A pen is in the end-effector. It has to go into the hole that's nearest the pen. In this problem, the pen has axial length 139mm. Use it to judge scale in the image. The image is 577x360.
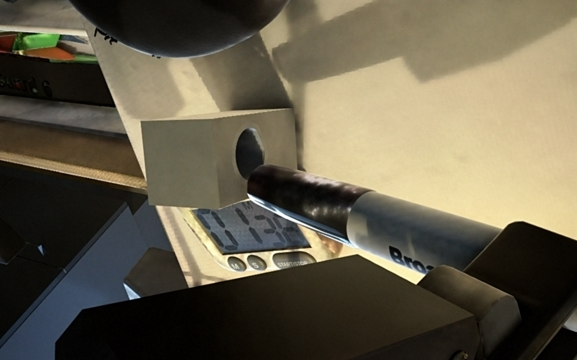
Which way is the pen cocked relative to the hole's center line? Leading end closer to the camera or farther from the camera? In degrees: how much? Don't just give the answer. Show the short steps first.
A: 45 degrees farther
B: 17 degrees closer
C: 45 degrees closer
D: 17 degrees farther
If it were straight, the pen would be seen about 58° from end-on
It's seen about 41° from end-on
Its tail end leans 58 - 41 = 17° closer to the camera, so its leading end points farther from the camera
Answer: D
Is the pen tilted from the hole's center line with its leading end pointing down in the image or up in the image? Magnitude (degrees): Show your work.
Leading end at (262, 183)
50 mm back along its center line: (361, 218)
If it were straight, that would be at (389, 188)
The difference has a component of 28.0 px down in the image
At about 3.1 px/mm, that's 28.0 / 3.1 = 9.0 mm
Its tail end leans asin(9.0 / 50) = 10° that way, so its leading end points up in the image
Answer: 10 degrees up
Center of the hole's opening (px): (250, 154)
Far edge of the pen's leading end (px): (277, 185)
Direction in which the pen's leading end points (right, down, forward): [-0.66, -0.21, 0.73]
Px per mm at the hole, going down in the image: 2.6
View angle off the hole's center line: 56 degrees
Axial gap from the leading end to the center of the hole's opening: 6.8 mm
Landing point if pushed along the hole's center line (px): (247, 183)
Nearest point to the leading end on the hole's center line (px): (265, 154)
